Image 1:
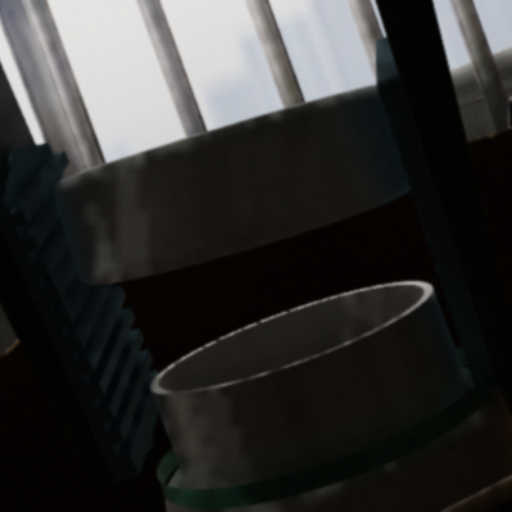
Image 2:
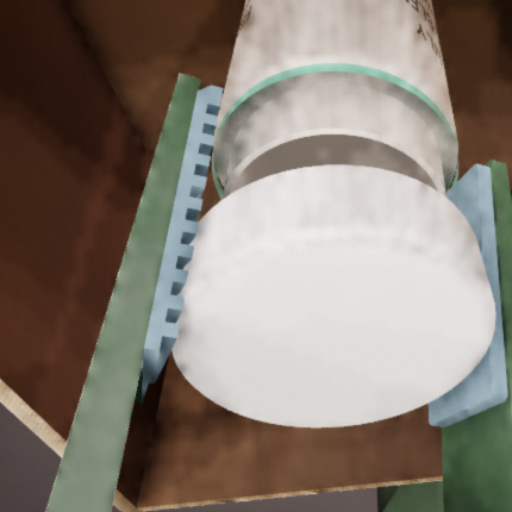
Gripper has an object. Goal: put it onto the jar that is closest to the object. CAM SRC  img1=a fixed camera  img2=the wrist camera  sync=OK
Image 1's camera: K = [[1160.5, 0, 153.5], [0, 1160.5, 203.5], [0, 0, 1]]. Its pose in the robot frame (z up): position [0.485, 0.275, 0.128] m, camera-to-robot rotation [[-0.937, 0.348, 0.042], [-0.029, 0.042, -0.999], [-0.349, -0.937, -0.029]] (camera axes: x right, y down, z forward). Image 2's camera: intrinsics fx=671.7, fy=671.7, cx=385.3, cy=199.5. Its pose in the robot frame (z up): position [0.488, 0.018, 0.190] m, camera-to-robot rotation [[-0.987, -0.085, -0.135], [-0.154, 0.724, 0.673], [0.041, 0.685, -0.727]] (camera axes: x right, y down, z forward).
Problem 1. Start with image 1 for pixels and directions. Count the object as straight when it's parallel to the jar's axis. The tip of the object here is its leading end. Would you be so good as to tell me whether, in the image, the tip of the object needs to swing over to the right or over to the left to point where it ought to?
It needs to swing 4° over to the right.
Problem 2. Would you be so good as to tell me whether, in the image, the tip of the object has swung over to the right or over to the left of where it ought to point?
It has swung 4° over to the left.
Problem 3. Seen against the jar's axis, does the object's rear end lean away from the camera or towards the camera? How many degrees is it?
1 deg away
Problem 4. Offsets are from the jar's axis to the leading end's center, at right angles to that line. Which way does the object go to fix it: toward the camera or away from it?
Toward the camera, 2 mm.
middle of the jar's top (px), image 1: (288, 335)
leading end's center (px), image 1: (248, 236)
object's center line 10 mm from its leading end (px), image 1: (228, 170)
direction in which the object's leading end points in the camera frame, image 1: [0.29, 0.96, 0.02]
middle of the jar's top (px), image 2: (335, 218)
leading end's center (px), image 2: (332, 273)
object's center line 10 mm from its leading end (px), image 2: (335, 319)
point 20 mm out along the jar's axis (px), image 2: (334, 301)
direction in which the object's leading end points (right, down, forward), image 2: [-0.11, -0.68, 0.73]
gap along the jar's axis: 15 mm
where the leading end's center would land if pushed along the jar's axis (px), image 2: (334, 211)
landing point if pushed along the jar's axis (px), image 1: (284, 334)
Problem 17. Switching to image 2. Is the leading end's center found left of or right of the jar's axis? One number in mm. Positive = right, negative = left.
0
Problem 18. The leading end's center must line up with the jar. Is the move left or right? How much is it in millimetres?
0 mm
